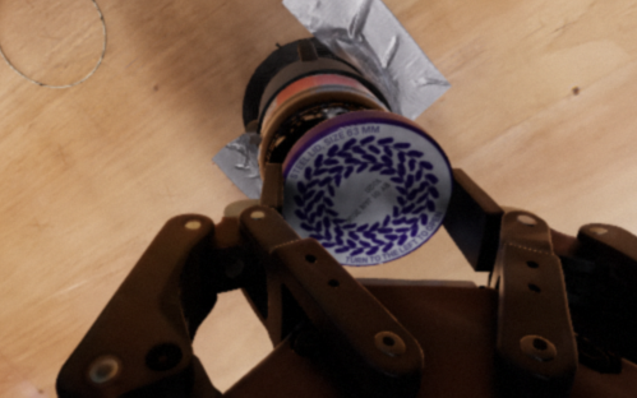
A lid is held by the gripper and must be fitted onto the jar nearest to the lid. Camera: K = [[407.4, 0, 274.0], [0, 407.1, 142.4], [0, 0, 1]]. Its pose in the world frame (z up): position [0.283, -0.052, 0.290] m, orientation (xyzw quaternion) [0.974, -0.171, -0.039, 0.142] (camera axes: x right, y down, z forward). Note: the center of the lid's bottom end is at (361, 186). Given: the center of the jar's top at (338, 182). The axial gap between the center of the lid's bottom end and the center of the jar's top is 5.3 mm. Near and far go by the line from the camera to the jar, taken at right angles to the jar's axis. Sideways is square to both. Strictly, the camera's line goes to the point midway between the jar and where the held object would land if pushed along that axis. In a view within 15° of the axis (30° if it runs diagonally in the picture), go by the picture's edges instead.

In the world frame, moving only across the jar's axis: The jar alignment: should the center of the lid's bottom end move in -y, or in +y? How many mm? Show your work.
Move right ≈ -7.9 mm, along [1.00, 0.04, 0.00]
Move away from the camera ≈ -2.5 mm, along [0.04, -1.00, 0.00]
y: -7.9 × 0.04 + -2.5 × -1.0 = 2.2 mm
Final answer: 2.2 mm +y
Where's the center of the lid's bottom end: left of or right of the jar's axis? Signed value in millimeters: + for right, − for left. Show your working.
Leading end at (361, 186), jar at (338, 182)
Gap along the axis ≈ 5.3 mm
Pushed straight on, it lands at (358, 181)
Its miss has a component of 19.3 px right
Scale that way ≈ 2.46 px/mm
Offset = 19.3 / 2.46 = 7.8 mm
Final answer: 7.8
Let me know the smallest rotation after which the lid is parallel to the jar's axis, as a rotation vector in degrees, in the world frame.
[-9, 2, 0]
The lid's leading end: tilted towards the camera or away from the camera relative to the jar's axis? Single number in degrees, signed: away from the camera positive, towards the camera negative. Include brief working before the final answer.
If it were straight, the lid would be seen about 25° from end-on
It's seen about 34° from end-on
Its tail end leans 34 - 25 = 9° away from the camera, so its leading end points towards the camera
Final answer: -9
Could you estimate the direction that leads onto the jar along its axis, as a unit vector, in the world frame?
[0.00, 0.00, -1.00]
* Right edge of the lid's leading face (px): (443, 159)
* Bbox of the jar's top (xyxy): [266, 112, 411, 246]
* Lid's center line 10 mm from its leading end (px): (366, 200)
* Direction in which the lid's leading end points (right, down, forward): [0.01, -0.44, 0.90]
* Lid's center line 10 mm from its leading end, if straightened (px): (365, 196)
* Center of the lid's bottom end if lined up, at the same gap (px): (340, 187)
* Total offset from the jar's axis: 8.2 mm
